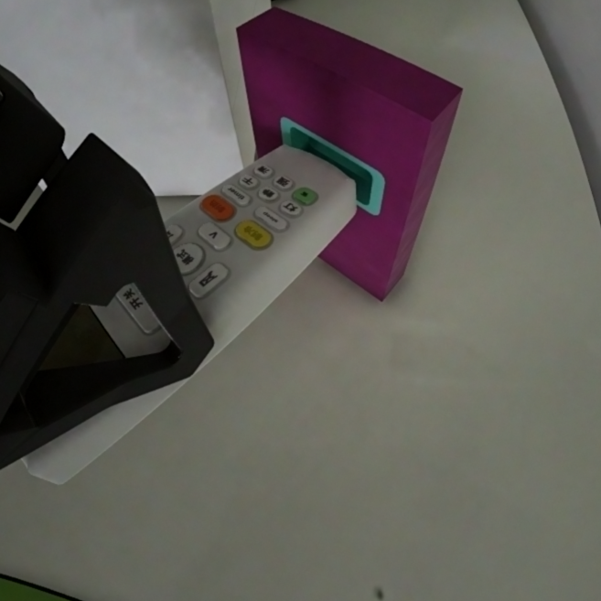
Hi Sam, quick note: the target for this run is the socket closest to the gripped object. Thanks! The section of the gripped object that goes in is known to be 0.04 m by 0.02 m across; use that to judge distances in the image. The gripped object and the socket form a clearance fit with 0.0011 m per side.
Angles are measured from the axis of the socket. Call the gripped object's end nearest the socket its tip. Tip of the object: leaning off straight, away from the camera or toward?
Away
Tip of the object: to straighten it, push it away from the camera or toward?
Toward
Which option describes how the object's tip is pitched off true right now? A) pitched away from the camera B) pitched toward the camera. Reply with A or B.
A
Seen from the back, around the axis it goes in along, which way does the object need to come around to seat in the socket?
Clockwise
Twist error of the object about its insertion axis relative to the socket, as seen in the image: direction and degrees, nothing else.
counterclockwise 9.5°
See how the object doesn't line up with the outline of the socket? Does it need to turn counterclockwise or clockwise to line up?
clockwise
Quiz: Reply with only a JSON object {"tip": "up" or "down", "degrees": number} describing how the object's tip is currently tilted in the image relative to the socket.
{"tip": "down", "degrees": 4.6}
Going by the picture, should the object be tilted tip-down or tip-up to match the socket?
tip-up
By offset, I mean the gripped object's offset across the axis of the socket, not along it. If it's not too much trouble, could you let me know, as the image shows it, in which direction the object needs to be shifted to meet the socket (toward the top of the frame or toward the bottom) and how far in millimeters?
Toward the top of the frame, 1 mm
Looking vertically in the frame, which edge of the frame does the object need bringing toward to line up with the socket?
The top edge
